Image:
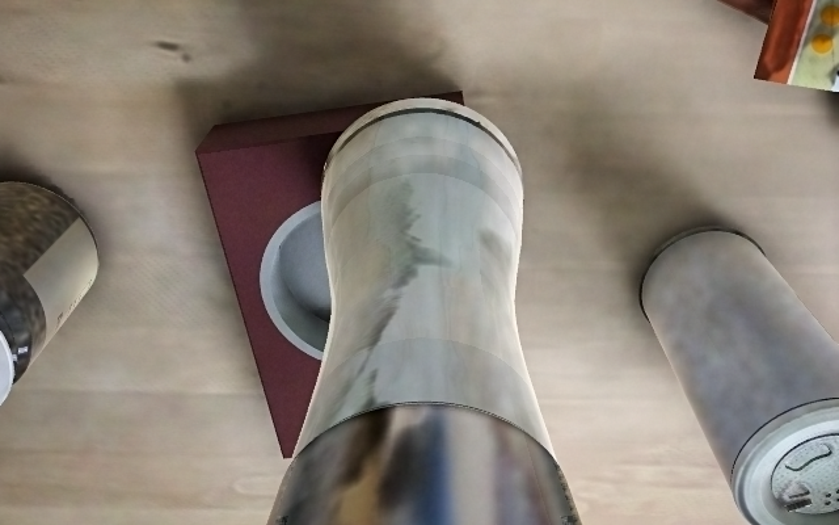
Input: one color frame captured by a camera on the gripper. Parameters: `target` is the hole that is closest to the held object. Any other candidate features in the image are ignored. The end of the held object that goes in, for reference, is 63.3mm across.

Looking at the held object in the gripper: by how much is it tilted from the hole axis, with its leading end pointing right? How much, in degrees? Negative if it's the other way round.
0
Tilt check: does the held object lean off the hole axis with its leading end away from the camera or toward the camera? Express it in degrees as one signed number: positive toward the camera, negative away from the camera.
1
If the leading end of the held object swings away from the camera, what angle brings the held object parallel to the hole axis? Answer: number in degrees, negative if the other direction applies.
1
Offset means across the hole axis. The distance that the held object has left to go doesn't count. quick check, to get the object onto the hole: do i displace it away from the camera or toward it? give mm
away from the camera, 45 mm
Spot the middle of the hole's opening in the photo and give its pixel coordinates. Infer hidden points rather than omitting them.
(360, 286)
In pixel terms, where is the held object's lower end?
(422, 196)
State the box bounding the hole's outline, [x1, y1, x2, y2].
[270, 205, 448, 360]
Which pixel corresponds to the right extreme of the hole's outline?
(449, 293)
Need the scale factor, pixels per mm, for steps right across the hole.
2.8
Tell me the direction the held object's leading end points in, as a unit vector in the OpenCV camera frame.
[0.00, -0.48, 0.87]
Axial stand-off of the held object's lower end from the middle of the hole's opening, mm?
19 mm
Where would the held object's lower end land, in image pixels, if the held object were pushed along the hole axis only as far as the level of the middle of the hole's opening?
(422, 174)
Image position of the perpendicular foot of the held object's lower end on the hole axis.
(356, 313)
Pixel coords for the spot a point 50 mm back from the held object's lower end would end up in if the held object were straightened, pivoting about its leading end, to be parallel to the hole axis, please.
(422, 272)
